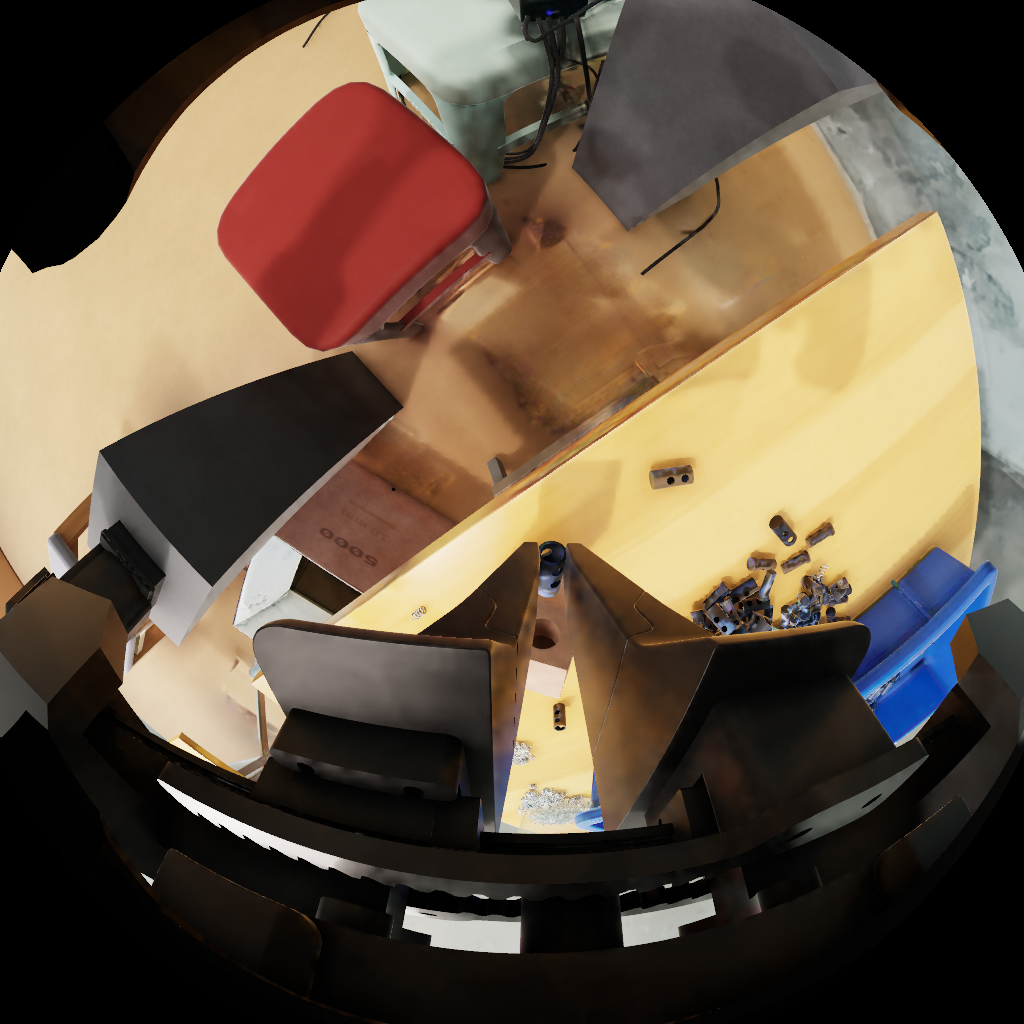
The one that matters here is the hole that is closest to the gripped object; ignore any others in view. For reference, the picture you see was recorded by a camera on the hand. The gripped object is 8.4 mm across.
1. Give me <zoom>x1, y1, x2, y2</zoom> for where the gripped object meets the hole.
<zoom>440, 500, 600, 660</zoom>
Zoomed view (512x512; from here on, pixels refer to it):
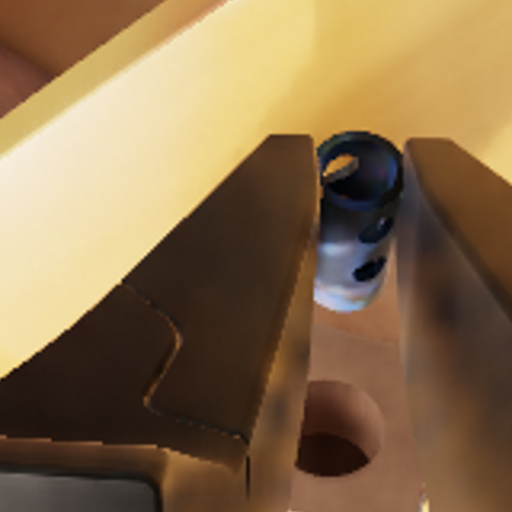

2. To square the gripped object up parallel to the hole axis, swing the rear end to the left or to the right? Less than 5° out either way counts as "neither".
neither

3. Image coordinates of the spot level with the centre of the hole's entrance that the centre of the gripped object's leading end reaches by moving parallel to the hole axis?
[334, 357]

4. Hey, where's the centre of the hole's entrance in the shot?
[327, 427]

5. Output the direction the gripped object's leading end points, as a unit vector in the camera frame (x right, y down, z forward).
[0.00, 0.66, 0.75]

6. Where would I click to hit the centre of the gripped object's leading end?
[344, 275]

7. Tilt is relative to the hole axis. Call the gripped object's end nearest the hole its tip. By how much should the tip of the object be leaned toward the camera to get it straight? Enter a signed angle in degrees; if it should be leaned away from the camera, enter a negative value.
8°

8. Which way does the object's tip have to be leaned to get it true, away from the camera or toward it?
Toward

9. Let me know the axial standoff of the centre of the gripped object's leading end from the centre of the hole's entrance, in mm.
13.9 mm

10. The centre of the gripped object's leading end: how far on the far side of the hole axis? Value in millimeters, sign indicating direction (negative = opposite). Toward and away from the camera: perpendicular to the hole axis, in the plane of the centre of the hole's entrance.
8.9

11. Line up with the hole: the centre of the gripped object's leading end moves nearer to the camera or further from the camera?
nearer
